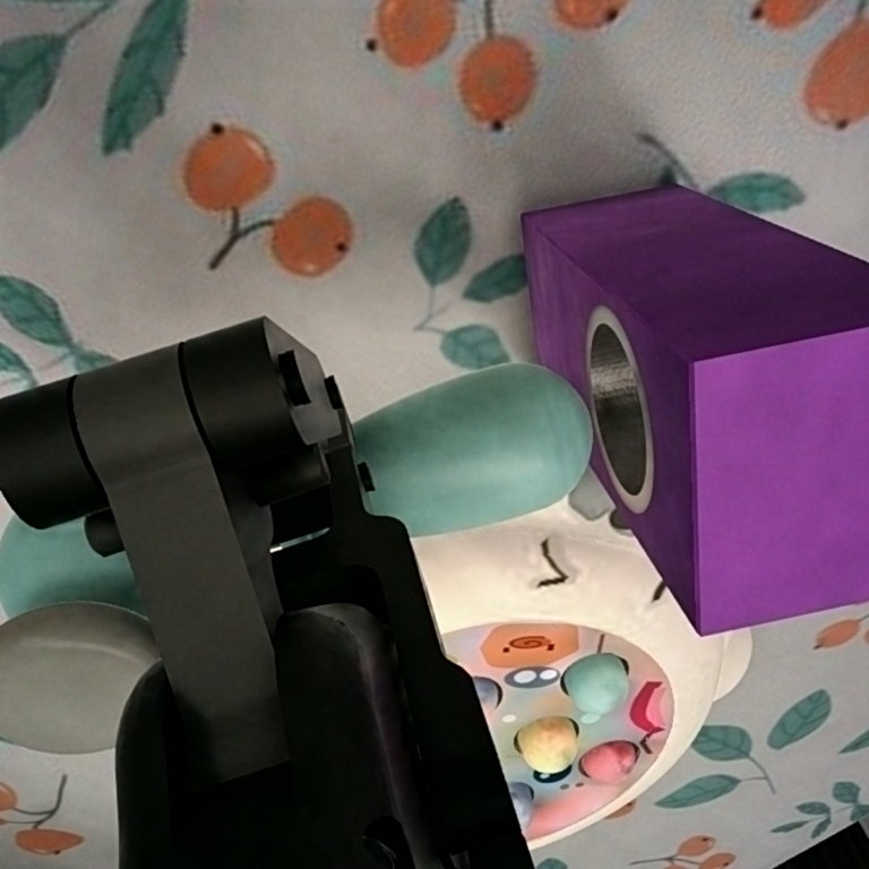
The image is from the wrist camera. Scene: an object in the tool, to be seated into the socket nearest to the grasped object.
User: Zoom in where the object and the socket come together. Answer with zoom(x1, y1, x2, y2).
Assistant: zoom(330, 230, 720, 620)
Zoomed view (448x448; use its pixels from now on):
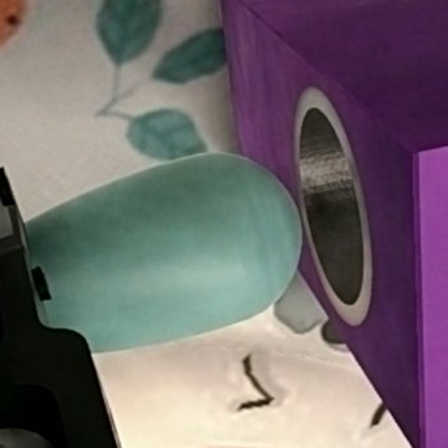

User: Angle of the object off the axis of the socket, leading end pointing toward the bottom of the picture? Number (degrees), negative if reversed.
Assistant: -5.2

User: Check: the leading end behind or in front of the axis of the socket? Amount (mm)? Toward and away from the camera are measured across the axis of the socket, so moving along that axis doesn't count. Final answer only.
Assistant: In front, 2.1 mm

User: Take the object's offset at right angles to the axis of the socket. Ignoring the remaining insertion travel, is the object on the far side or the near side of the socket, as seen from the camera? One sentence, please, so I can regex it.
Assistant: It is on the near side.

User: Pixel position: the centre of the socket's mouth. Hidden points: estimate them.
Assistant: (329, 207)

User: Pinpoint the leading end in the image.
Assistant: (296, 214)

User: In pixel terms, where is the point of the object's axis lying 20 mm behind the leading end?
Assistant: (196, 244)

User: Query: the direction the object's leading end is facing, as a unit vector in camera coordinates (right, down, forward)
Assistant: [0.96, -0.29, 0.04]

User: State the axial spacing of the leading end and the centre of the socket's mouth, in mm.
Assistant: 6.9 mm

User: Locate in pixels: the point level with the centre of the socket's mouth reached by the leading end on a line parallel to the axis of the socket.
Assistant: (332, 207)

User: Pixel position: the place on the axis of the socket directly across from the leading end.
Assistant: (294, 214)

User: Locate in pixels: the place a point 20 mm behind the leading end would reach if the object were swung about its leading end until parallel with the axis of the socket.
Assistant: (193, 235)
